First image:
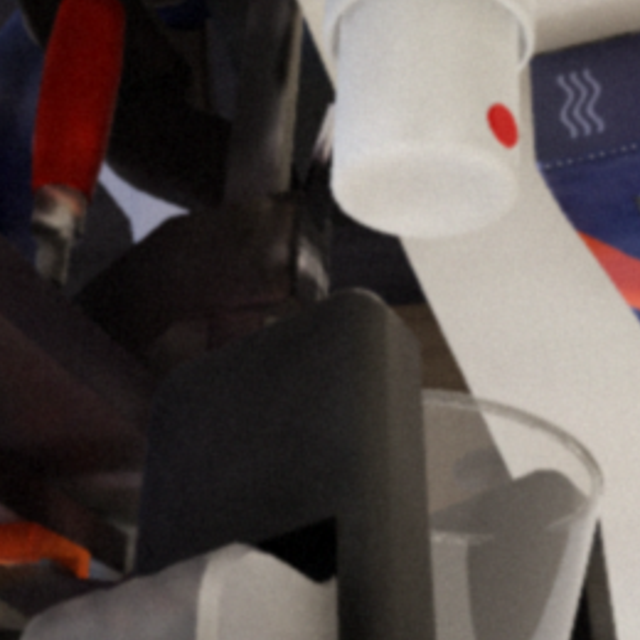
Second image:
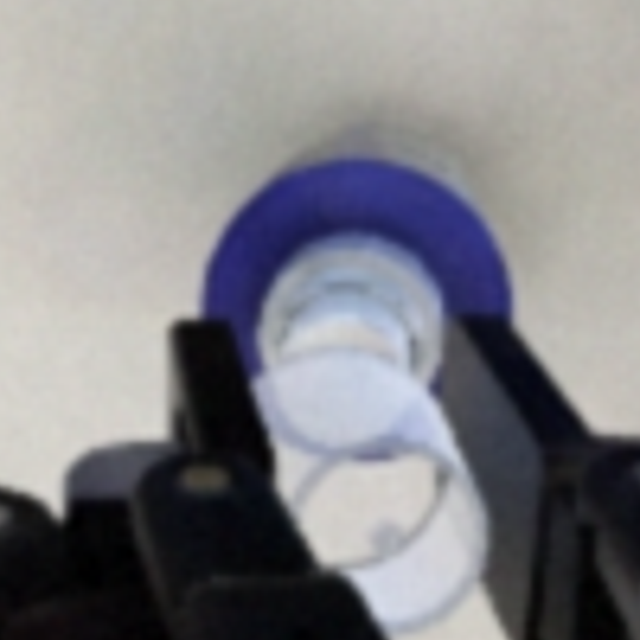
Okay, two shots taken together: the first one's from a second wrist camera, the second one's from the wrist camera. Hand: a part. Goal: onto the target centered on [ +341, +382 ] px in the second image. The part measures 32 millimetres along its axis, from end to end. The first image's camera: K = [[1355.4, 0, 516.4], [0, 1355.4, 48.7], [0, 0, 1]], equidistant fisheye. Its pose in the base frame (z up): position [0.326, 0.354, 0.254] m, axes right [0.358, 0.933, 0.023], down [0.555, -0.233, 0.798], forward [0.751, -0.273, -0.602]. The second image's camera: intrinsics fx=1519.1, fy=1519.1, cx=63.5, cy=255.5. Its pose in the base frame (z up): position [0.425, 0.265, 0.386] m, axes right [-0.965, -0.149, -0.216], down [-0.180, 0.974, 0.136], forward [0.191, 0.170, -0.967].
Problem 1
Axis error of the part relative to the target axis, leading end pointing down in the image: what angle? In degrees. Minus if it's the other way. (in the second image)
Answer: +2
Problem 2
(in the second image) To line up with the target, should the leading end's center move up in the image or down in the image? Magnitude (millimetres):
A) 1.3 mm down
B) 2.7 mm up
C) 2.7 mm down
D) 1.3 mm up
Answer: B
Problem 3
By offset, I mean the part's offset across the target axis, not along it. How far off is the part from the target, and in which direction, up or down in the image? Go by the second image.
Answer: 2.7 mm down
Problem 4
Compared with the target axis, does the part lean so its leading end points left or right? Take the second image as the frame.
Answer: left
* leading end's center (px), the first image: (446, 469)
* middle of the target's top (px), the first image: (424, 196)
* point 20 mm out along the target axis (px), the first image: (422, 395)
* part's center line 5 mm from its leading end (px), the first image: (438, 523)
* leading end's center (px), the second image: (334, 458)
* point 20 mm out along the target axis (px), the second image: (334, 419)
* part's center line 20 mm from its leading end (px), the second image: (365, 505)
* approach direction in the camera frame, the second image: [0.22, -0.14, 0.97]
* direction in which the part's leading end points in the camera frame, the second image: [0.02, -0.10, 0.99]
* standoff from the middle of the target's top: 27.4 mm
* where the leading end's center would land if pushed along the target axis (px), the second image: (343, 403)
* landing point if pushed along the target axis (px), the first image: (447, 186)
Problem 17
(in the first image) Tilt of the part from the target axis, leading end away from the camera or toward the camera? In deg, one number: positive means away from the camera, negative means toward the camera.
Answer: +8
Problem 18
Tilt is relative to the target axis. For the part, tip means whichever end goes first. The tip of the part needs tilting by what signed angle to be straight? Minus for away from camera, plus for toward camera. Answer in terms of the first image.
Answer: +8°
